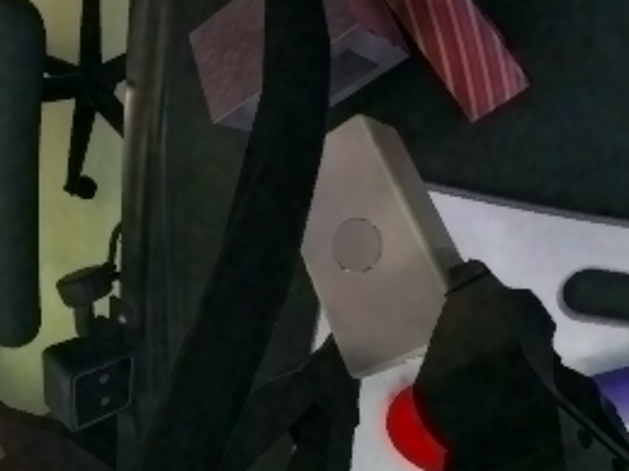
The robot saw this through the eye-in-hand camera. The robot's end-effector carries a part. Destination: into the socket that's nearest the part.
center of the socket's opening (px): x=317, y=87
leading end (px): x=333, y=146
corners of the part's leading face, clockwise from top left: x=270, y=167, x=359, y=109, x=394, y=125, x=310, y=177
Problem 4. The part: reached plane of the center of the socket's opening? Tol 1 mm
no
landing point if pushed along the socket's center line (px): x=311, y=93
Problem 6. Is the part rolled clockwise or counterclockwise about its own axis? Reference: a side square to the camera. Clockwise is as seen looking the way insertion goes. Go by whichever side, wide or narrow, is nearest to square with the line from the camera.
counterclockwise
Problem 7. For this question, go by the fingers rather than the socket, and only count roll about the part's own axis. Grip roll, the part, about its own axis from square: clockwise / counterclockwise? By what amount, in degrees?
clockwise, 1°
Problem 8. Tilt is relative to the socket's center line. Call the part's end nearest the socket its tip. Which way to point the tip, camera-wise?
Toward the camera.
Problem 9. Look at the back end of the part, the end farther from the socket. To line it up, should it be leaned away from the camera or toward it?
Away
